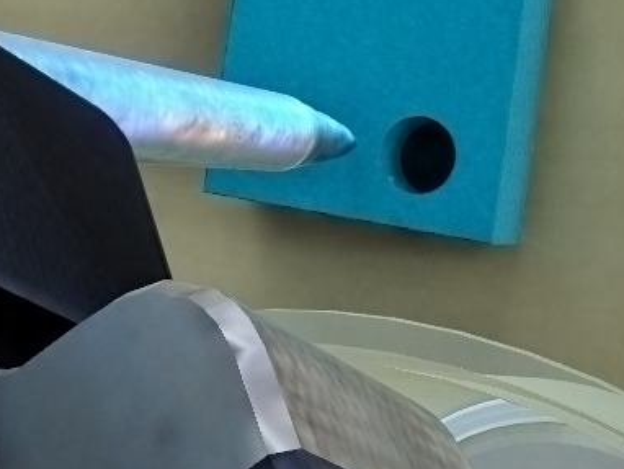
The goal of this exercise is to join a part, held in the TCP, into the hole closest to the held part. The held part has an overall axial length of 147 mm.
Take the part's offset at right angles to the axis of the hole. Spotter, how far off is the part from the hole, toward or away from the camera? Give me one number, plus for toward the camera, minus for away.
-8.6 mm
